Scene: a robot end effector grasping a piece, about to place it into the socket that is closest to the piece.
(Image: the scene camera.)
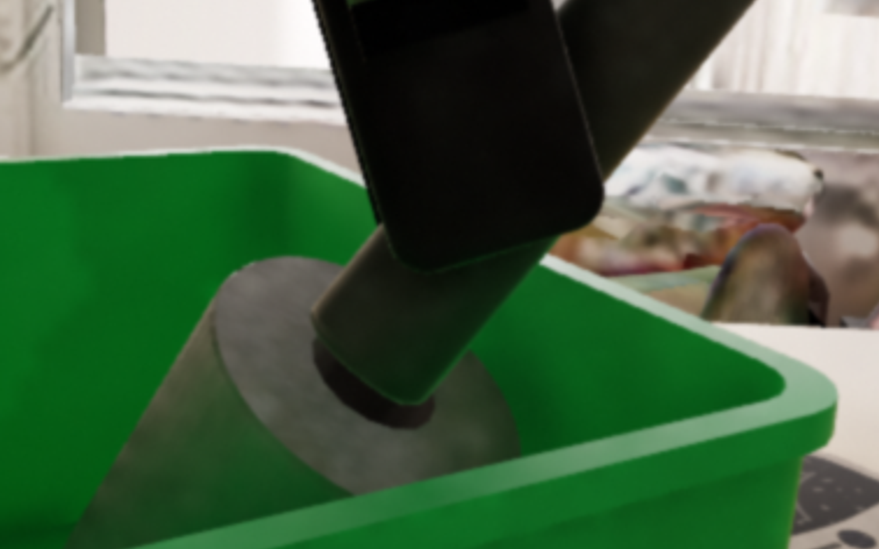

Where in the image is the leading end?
(359, 363)

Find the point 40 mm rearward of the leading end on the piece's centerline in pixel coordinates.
(594, 78)

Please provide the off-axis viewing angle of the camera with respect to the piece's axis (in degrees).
79 deg

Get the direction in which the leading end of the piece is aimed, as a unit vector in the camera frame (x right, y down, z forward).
[-0.63, 0.77, 0.02]

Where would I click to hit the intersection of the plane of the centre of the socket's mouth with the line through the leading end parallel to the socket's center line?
(330, 405)

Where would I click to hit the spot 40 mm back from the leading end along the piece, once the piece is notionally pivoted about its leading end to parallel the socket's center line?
(566, 67)

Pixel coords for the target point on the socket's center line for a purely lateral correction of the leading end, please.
(402, 335)

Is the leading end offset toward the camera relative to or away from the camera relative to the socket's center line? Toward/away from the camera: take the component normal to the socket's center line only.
Toward

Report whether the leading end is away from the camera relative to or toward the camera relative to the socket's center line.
Toward

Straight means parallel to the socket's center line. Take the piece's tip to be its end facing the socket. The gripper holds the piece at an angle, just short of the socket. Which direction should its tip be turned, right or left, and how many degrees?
Right, 4 degrees

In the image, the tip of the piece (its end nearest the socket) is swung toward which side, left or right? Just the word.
left

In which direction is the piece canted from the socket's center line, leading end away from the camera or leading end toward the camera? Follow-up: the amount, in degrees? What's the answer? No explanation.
Toward, 22 deg

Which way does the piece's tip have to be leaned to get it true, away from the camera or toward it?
Away
